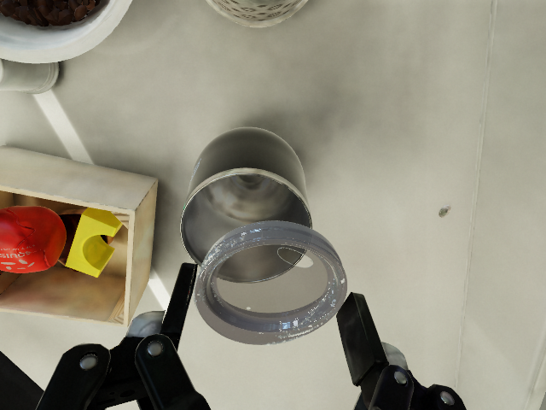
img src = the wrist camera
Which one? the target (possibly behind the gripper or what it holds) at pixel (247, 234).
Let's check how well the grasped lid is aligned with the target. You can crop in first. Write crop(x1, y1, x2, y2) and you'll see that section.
crop(90, 100, 400, 410)
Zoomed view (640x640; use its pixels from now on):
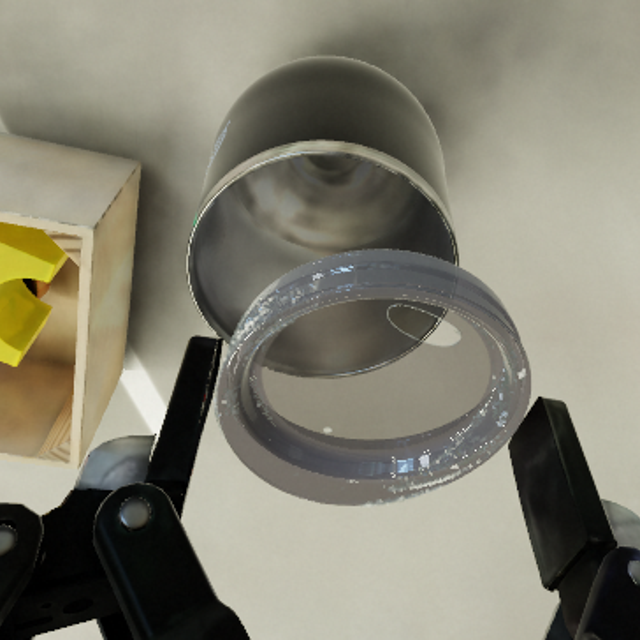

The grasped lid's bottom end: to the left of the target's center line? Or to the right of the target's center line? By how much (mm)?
13 mm right

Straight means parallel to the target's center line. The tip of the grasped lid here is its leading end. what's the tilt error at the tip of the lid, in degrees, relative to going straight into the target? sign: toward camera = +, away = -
+6.0°

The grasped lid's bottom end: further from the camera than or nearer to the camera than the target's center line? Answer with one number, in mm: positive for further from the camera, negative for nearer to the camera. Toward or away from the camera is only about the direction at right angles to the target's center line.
9

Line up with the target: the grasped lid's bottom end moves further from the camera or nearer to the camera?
Nearer

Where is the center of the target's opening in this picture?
x=324, y=276

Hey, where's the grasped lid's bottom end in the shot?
x=374, y=357

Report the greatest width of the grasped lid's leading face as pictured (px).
281

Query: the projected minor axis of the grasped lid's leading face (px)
194

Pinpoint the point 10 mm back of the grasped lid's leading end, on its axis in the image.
x=375, y=387

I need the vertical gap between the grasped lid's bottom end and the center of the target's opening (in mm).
24

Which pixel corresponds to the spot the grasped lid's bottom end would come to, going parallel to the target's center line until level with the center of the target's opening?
x=370, y=301
